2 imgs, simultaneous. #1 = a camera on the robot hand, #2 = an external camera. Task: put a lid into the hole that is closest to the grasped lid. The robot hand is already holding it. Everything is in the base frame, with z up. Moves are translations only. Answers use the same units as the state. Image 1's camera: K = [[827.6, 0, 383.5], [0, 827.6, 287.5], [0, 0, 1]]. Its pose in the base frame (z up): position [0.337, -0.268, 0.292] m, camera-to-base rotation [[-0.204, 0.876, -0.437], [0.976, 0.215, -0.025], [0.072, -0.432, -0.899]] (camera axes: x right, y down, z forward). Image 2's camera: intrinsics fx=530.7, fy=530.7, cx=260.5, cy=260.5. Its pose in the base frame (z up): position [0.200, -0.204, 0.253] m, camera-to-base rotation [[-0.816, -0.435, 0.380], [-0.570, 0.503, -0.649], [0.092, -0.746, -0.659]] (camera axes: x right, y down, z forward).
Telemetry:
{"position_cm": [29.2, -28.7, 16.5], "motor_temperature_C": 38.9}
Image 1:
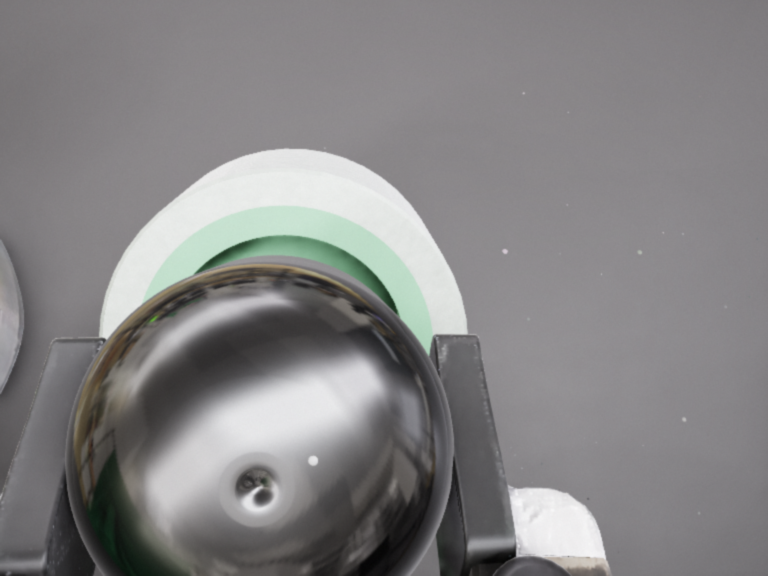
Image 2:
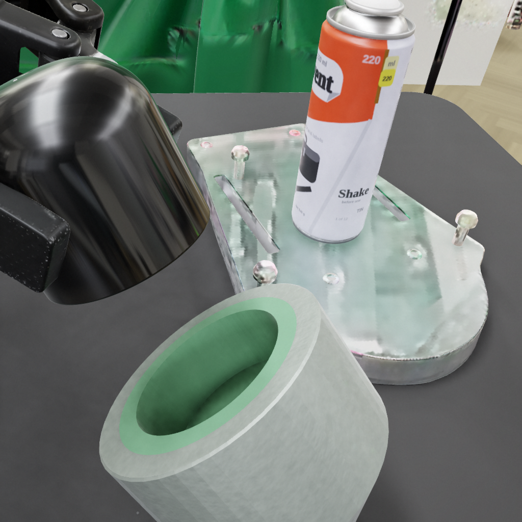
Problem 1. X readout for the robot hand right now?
29.2
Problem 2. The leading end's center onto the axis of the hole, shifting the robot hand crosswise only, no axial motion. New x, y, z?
[29.8, -28.6, 16.0]
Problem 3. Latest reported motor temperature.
38.9 C
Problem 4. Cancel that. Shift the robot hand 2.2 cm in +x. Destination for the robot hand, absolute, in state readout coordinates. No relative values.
[31.4, -28.7, 16.5]
